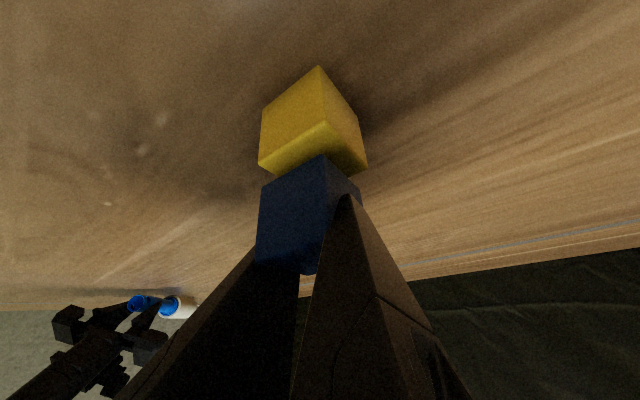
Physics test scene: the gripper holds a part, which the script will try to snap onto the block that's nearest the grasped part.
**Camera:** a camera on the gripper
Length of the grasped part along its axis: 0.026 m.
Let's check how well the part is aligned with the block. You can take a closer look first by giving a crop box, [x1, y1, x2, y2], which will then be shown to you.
[190, 60, 440, 310]
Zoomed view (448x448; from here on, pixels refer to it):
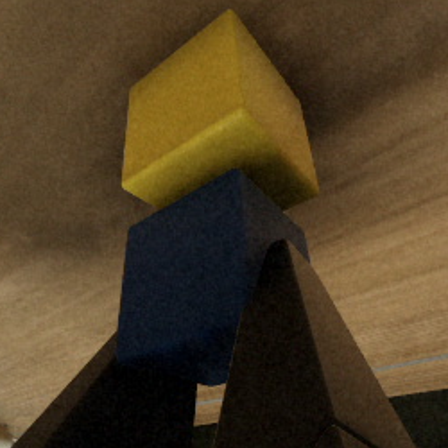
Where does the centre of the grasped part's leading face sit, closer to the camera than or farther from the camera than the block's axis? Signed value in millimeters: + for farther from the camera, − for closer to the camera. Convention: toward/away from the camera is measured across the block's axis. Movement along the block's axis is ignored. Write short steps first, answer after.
Leading end at (218, 229), block at (224, 192)
Gap along the axis ≈ 4.4 mm
Pushed straight on, it lands at (217, 210)
Its miss has a component of 16.8 px farther from the camera
Scale that way ≈ 3.07 px/mm
Offset = 16.8 / 3.07 = 5.5 mm
=> 5.5
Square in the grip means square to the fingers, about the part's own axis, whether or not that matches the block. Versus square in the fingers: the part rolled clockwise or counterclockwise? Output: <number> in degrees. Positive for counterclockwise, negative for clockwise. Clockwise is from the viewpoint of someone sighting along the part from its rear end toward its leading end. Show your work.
Across its leading end, its midline runs from (170, 252) to (274, 201)
Square in the fingers, that would run from (170, 252) to (274, 201)
So it's rolled about 0°
=> 0
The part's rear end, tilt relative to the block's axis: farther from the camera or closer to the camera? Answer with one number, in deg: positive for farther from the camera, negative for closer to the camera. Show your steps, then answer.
Leading end at (218, 229)
20 mm back along its center line: (223, 326)
If it were straight, that would be at (224, 329)
The difference has a component of 2.2 px closer to the camera
At about 1.81 px/mm, that's 2.2 / 1.81 = 1.2 mm
Its rear end leans asin(1.2 / 20) = 3° that way, so its leading end points farther from the camera
=> -3
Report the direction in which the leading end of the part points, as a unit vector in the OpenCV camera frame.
[-0.06, -0.84, 0.53]
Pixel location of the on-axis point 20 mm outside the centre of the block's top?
(231, 291)
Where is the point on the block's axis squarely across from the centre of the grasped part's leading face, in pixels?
(226, 212)
